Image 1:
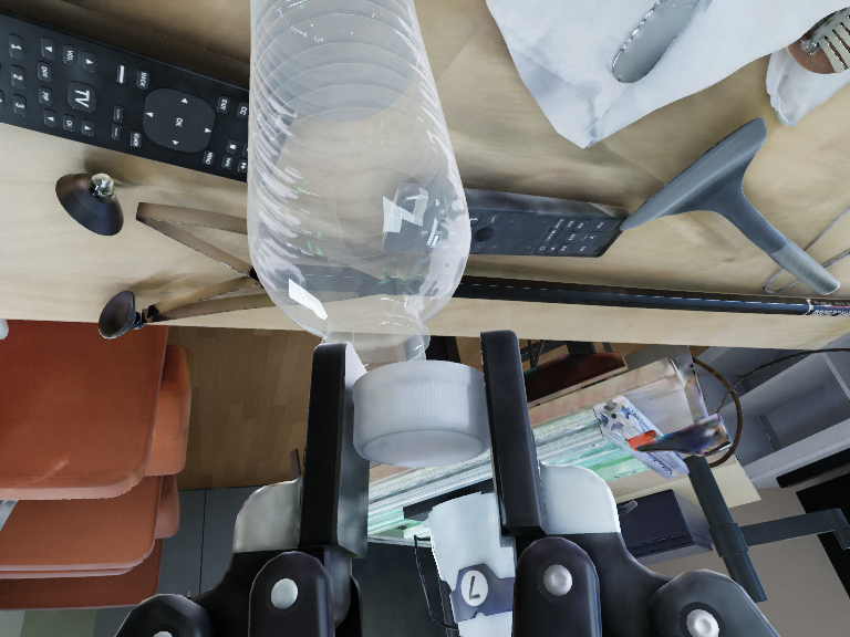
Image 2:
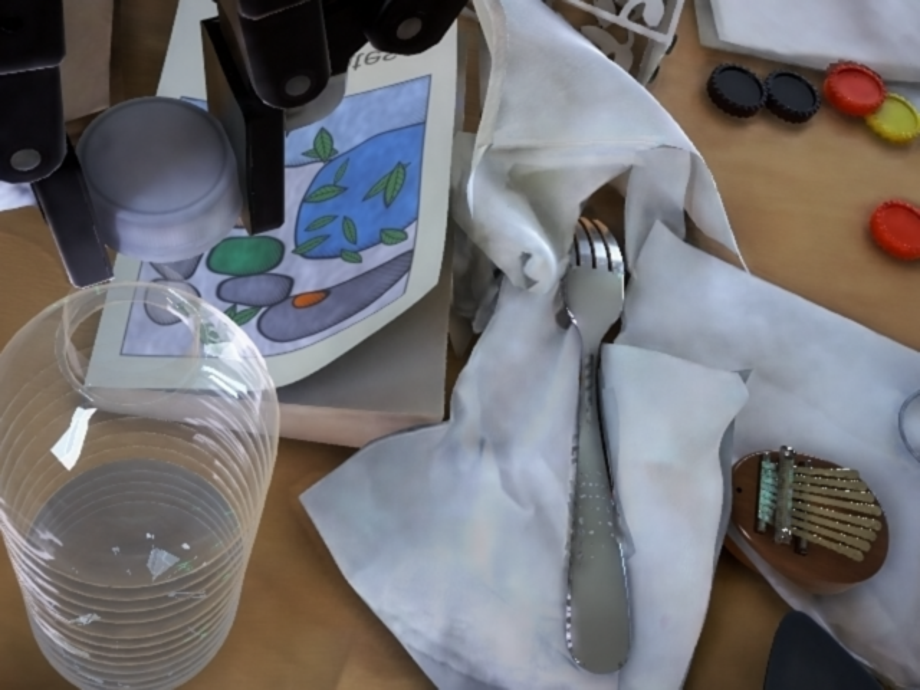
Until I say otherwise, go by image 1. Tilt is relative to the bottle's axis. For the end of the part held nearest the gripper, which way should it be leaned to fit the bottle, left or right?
right

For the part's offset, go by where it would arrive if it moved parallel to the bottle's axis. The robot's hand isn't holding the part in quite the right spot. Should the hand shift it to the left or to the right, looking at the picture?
It should shift it to the left.

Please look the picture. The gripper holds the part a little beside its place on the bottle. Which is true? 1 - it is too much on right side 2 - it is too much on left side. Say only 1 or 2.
1

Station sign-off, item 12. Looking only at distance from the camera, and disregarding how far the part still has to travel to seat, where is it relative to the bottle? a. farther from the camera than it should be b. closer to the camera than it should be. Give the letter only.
b
